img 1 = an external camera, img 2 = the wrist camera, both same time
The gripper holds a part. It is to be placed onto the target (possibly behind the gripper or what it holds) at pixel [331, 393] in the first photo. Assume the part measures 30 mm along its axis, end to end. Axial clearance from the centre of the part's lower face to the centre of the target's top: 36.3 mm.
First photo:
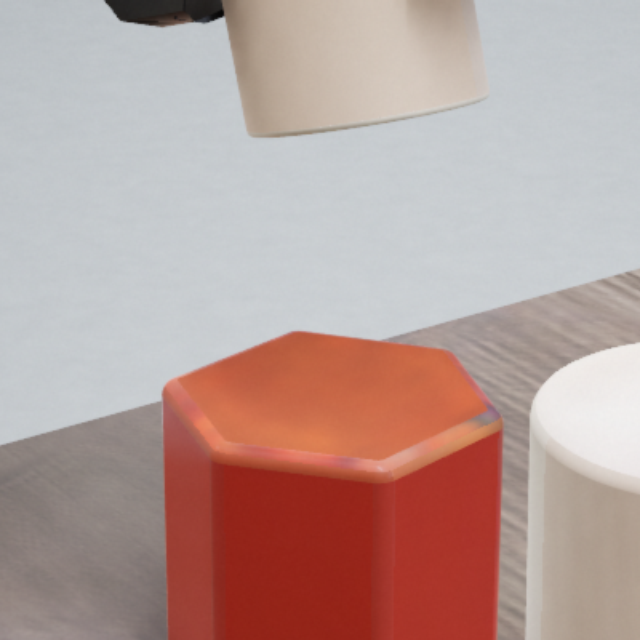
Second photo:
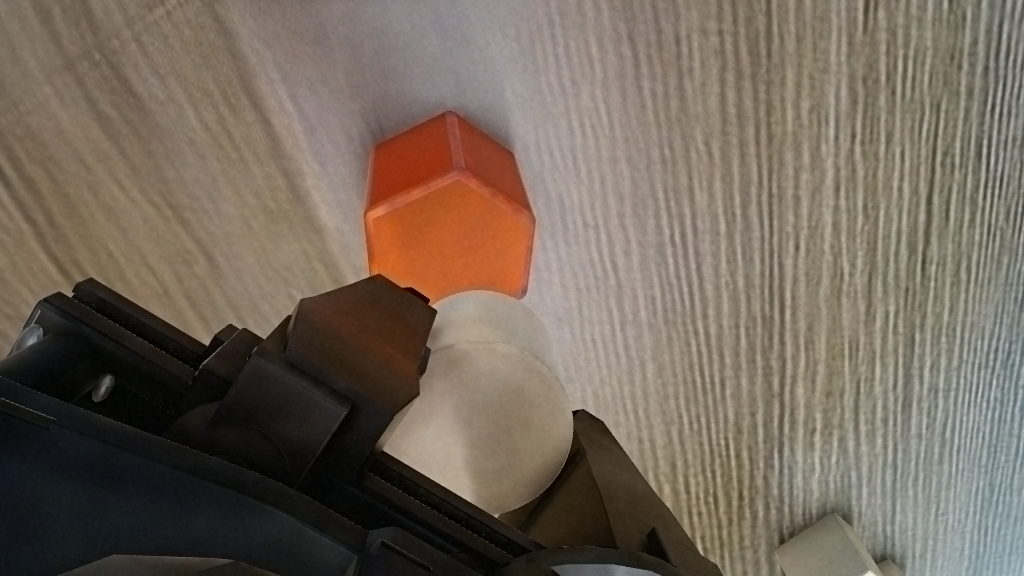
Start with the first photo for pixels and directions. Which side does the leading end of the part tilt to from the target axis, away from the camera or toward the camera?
Toward
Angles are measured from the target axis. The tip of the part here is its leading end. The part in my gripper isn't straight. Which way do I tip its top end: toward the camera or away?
Toward the camera.
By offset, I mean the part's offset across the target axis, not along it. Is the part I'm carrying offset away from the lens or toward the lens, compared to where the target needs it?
It's offset toward the lens.
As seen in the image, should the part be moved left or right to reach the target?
Left
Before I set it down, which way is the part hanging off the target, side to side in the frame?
Right
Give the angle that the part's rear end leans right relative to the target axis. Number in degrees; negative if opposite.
-10
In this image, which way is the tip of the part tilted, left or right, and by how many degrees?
Right, 10 degrees
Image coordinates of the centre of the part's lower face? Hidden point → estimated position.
(369, 117)
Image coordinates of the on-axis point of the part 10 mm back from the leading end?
(355, 32)
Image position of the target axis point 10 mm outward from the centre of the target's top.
(331, 318)
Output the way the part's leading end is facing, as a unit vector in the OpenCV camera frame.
[0.16, 0.97, 0.17]
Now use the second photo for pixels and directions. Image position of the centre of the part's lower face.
(479, 364)
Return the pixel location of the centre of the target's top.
(449, 257)
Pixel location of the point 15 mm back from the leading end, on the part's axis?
(479, 394)
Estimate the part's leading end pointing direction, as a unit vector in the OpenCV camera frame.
[-0.05, -0.24, 0.97]
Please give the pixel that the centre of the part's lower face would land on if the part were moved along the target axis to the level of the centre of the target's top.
(466, 267)
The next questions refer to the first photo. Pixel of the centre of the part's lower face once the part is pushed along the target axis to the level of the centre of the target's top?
(367, 397)
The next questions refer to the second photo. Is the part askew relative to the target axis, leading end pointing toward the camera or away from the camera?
Away
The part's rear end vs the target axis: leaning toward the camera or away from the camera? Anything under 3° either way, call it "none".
Toward
